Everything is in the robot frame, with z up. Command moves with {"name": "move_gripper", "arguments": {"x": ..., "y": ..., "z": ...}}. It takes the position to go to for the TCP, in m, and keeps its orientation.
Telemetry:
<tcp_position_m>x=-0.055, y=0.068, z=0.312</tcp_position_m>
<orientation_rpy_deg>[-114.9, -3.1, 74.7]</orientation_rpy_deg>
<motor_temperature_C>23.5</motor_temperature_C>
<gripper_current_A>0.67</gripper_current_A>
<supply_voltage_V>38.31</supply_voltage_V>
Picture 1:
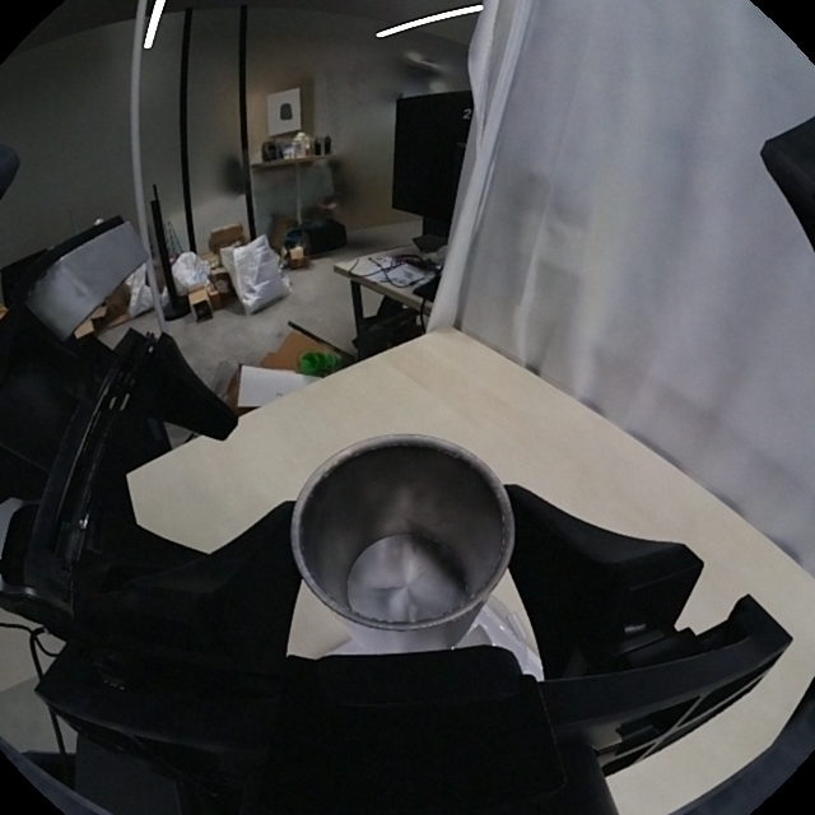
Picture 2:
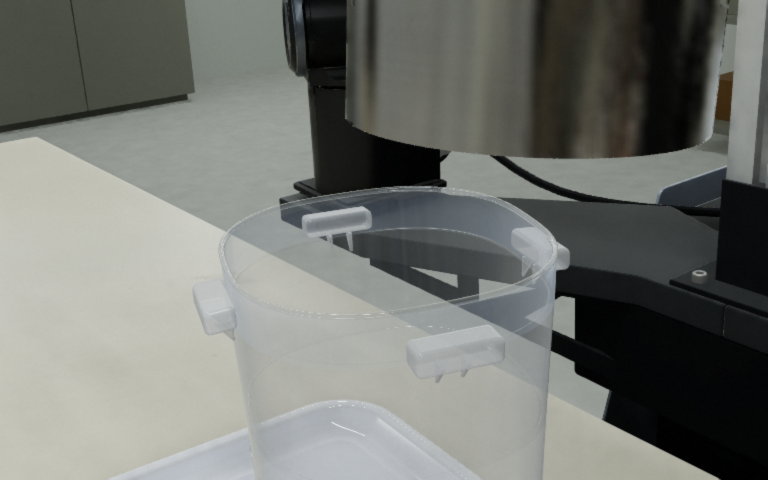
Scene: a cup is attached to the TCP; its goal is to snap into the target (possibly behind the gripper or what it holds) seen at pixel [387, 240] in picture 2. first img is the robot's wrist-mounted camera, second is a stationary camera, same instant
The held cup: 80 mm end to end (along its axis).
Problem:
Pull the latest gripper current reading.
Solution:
0.67 A

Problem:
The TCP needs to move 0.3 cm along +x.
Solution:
{"name": "move_gripper", "arguments": {"x": -0.052, "y": 0.068, "z": 0.312}}
